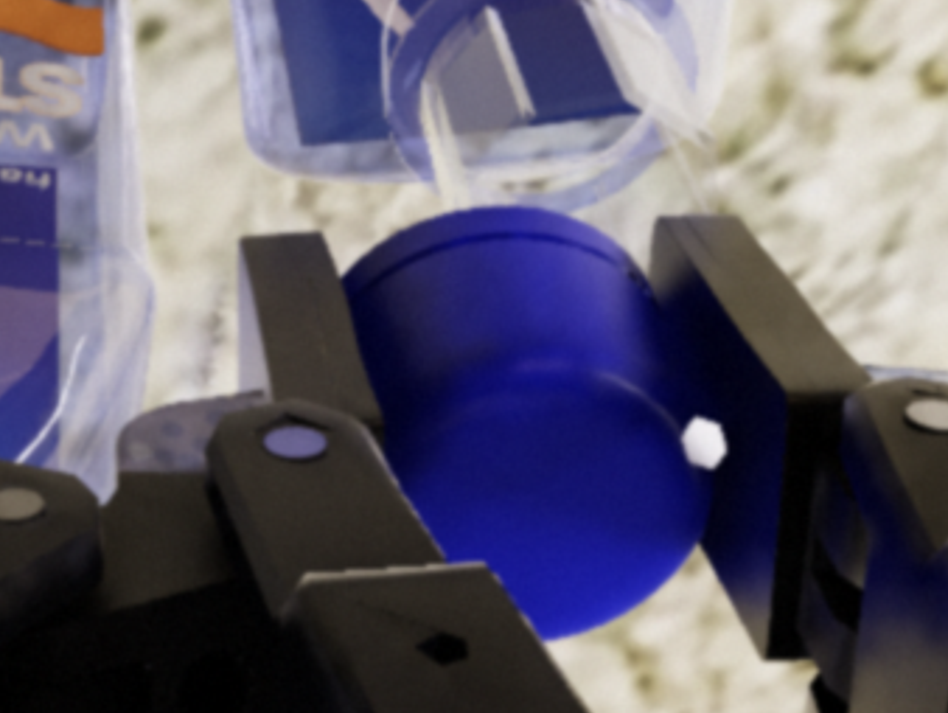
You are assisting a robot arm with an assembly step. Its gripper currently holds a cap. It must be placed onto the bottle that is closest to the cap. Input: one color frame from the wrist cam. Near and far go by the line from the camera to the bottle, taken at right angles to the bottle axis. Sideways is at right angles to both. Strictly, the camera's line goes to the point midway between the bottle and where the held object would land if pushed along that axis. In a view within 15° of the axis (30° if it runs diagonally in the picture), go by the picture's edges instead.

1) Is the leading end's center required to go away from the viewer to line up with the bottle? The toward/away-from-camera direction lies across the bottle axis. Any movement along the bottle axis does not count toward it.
No
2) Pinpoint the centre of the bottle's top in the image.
(587, 207)
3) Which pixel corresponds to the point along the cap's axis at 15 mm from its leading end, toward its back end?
(513, 463)
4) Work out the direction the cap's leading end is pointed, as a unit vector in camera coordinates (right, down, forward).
[-0.04, -0.55, 0.83]
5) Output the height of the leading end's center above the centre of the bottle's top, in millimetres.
14.1 mm
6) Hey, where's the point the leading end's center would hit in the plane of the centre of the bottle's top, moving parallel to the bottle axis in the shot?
(456, 260)
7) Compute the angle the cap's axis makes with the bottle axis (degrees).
2°
